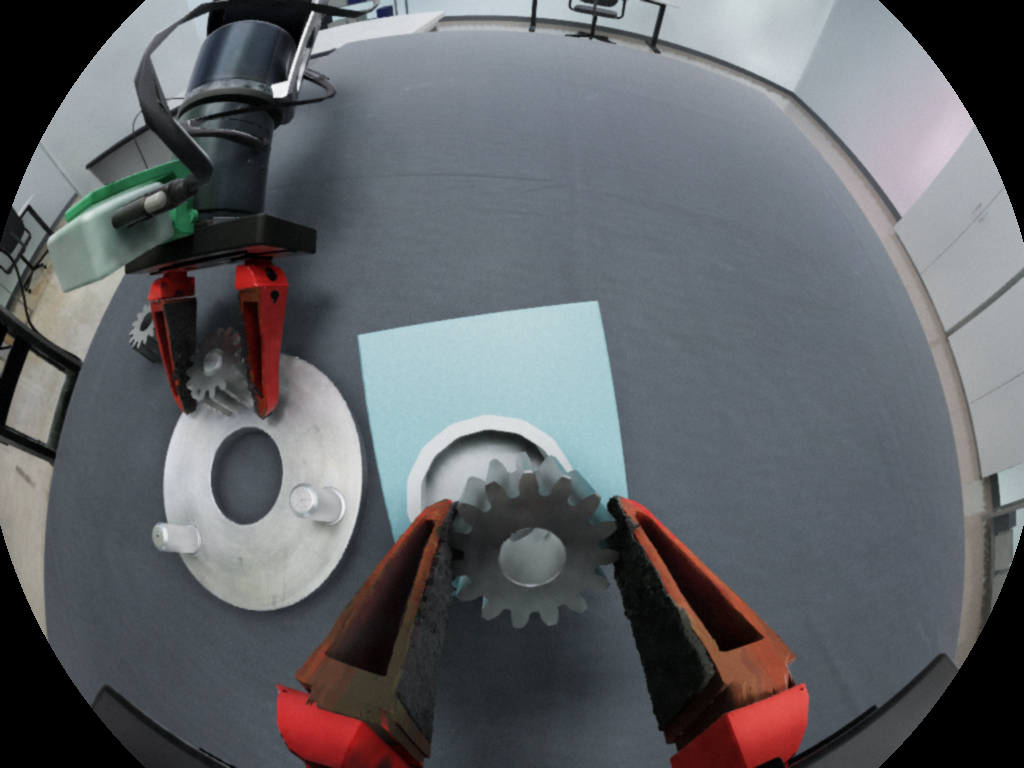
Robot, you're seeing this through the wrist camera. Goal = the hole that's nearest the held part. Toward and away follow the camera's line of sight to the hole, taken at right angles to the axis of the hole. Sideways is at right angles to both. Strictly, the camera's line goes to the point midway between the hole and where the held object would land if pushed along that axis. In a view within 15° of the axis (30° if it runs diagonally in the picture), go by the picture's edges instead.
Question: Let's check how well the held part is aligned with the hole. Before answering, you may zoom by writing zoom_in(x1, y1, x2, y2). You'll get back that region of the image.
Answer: zoom_in(270, 330, 660, 720)
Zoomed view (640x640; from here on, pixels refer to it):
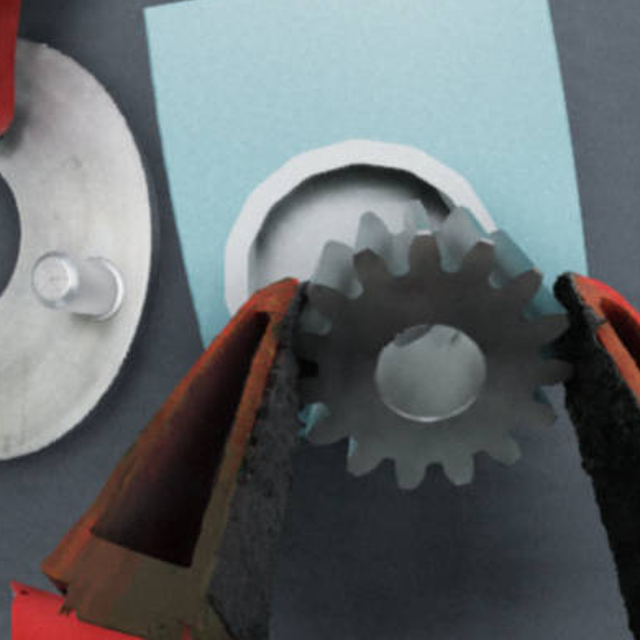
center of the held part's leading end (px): [420, 313]
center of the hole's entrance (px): [365, 280]
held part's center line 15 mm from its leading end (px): [425, 346]
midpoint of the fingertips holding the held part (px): [425, 331]
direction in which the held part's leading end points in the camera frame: [-0.02, 0.01, 1.00]
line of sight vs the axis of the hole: 16°
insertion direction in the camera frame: [-0.12, 0.04, 0.99]
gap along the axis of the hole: 8.3 mm
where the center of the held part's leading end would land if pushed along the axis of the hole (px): [413, 300]
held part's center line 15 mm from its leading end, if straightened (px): [435, 343]
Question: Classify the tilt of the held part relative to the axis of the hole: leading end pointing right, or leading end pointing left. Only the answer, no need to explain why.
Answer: right
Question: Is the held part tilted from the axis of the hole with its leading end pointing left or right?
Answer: right
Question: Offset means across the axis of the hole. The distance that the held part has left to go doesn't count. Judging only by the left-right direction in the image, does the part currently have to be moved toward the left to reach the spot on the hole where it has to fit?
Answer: Yes
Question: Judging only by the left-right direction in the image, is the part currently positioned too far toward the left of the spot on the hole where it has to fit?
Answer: No
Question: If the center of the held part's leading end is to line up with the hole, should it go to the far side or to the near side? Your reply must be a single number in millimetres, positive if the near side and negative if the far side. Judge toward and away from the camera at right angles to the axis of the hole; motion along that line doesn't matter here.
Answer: 7.2
